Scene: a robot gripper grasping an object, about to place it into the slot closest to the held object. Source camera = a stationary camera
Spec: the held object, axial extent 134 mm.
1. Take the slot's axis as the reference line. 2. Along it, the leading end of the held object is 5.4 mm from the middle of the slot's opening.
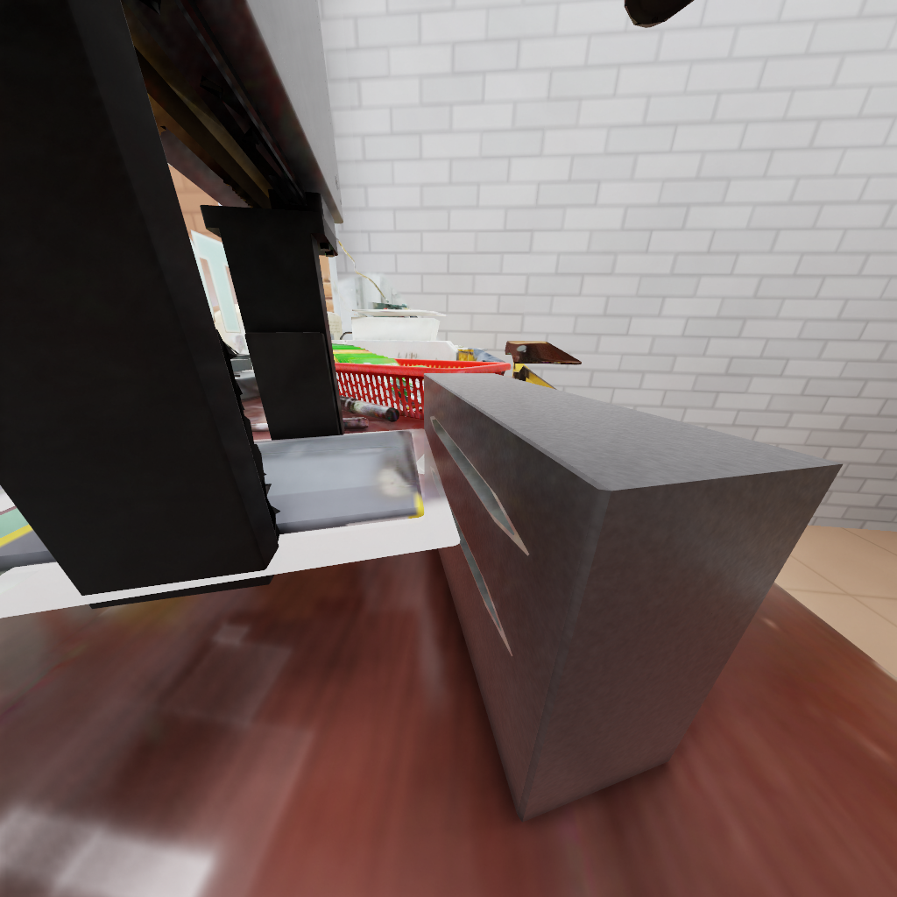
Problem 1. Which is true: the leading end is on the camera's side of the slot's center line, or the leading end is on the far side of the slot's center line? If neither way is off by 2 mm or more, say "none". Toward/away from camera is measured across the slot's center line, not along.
Far side

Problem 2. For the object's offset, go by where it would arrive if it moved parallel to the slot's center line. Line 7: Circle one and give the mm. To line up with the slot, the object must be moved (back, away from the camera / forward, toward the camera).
Forward, toward the camera, 5 mm

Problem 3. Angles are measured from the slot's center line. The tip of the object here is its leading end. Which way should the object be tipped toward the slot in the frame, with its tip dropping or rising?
dropping

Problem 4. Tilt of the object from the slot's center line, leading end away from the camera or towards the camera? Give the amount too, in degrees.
Towards, 4.1 deg
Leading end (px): [437, 462]
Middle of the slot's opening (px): [455, 453]
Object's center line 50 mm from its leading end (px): [279, 480]
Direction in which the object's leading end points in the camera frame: [0.98, -0.11, 0.16]
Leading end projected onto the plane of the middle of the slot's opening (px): [452, 461]
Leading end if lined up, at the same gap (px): [439, 454]
